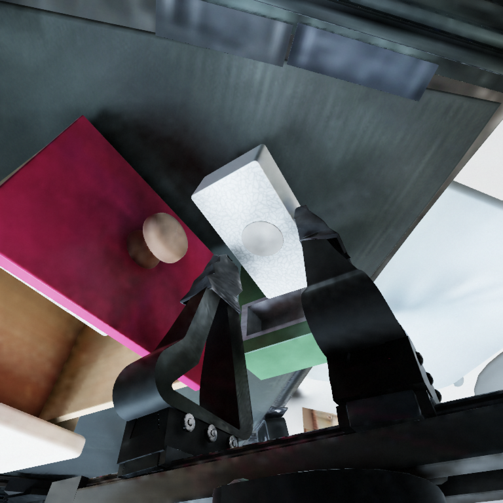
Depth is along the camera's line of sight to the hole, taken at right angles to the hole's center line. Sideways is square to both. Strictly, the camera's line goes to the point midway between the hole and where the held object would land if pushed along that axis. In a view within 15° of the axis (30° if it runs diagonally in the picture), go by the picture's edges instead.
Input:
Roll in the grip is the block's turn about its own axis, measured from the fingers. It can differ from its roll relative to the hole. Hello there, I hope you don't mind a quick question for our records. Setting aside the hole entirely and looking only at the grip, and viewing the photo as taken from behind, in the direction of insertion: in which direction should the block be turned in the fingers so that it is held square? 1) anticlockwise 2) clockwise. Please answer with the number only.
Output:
1
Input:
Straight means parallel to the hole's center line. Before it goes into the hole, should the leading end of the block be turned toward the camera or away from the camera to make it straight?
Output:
away
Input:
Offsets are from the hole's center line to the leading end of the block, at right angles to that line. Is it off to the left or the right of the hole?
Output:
right
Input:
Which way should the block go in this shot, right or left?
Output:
It should go left.
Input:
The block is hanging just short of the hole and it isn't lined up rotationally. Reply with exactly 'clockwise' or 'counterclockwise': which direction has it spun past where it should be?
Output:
clockwise
